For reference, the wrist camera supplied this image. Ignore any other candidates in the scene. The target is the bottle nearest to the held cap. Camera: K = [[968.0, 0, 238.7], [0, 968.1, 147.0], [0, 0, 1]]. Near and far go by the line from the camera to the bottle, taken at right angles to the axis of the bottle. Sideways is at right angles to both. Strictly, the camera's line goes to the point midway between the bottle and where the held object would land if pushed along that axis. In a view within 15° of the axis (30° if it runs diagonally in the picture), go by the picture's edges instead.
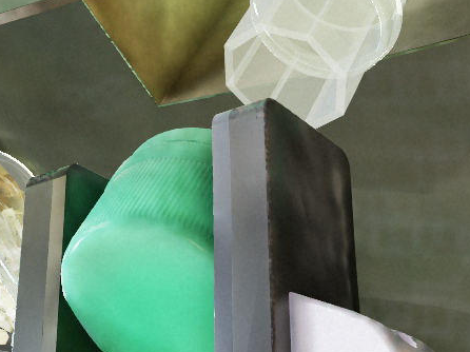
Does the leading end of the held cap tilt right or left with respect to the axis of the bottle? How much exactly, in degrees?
Left, 0.7 deg

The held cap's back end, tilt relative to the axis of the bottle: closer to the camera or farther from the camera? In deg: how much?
Closer, 12.2 deg

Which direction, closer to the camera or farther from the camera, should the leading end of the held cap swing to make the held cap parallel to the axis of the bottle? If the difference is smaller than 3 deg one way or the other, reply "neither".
Closer

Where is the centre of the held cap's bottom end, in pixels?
[211, 207]

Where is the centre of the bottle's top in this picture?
[283, 79]

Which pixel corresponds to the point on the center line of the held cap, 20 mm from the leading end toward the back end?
[157, 305]

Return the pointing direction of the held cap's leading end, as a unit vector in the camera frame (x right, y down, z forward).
[0.29, -0.53, 0.80]

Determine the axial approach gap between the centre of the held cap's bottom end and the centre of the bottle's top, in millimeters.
27.9 mm

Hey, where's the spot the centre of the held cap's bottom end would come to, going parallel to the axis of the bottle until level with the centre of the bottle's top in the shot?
[283, 80]

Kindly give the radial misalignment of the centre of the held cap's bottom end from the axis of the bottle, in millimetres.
0.2 mm
